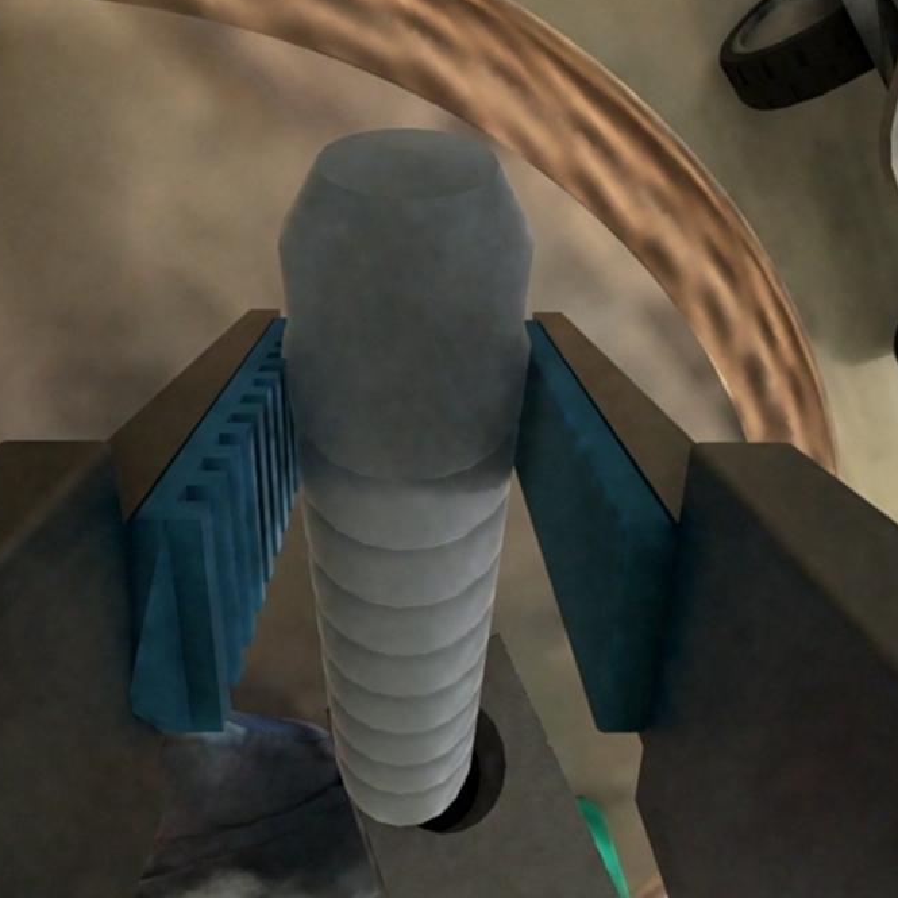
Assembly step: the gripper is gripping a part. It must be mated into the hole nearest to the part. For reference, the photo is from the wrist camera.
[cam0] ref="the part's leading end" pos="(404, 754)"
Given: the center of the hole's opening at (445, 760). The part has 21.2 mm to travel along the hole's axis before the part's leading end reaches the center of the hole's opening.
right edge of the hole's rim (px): (506, 760)
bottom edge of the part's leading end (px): (402, 827)
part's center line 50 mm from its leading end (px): (404, 608)
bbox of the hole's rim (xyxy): [383, 693, 505, 833]
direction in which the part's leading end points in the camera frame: [-0.03, 0.78, 0.63]
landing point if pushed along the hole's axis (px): (397, 763)
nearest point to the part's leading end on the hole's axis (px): (457, 750)
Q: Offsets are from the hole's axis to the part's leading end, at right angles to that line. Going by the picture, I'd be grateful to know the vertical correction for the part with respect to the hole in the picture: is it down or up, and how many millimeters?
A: Up, 0.6 mm
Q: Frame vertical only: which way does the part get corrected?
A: Toward the top
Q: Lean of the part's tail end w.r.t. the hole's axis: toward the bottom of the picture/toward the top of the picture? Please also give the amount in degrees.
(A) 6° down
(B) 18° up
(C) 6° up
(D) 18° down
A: B
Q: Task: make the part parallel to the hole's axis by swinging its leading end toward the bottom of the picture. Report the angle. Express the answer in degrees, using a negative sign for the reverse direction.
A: -18
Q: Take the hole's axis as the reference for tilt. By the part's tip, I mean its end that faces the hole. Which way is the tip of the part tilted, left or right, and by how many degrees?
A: Right, 4 degrees
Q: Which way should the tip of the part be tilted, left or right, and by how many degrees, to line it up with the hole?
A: Left, 4 degrees
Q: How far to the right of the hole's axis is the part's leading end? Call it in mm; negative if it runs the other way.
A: -10.5
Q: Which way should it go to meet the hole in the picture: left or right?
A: Right
